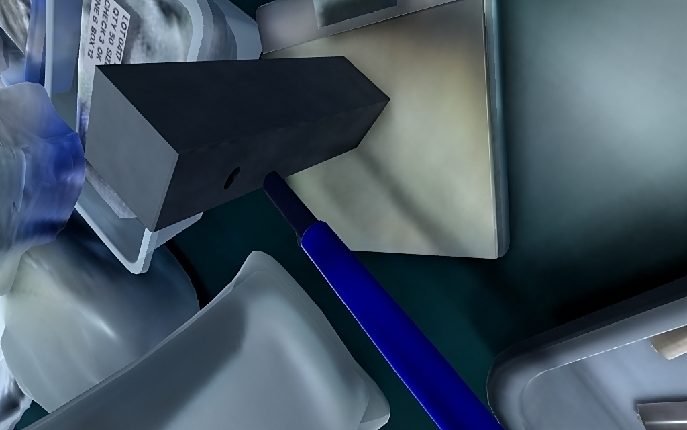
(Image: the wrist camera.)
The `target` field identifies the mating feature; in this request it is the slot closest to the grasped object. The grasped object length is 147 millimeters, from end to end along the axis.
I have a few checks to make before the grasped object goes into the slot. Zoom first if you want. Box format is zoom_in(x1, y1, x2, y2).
zoom_in(190, 110, 360, 280)
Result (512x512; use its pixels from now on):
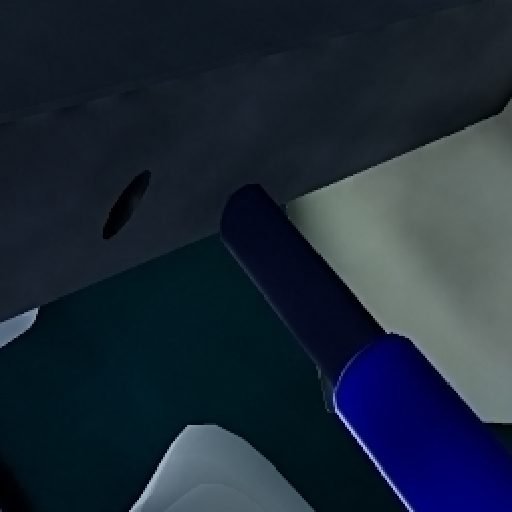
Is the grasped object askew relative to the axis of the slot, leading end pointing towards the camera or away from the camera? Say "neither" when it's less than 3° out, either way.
Away
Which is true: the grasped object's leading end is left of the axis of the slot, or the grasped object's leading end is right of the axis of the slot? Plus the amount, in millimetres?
Right, 7.0 mm
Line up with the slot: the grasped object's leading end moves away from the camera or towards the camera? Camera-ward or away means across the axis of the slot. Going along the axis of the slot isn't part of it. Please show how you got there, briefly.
Leading end at (227, 196), slot at (126, 205)
Gap along the axis ≈ 6.8 mm
Pushed straight in, it lands at (176, 144)
Its miss has a component of 11.1 px towards the camera
Scale that way ≈ 4.75 px/mm
Offset = 11.1 / 4.75 = 2.3 mm
So: Away
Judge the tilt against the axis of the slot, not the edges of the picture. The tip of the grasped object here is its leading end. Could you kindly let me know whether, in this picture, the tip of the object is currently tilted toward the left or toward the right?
The tip is tilted toward the right.
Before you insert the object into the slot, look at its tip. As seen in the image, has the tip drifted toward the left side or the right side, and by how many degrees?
The right side, 5 degrees
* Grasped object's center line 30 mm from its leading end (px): (439, 458)
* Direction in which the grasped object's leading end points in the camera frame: [-0.63, -0.73, 0.26]
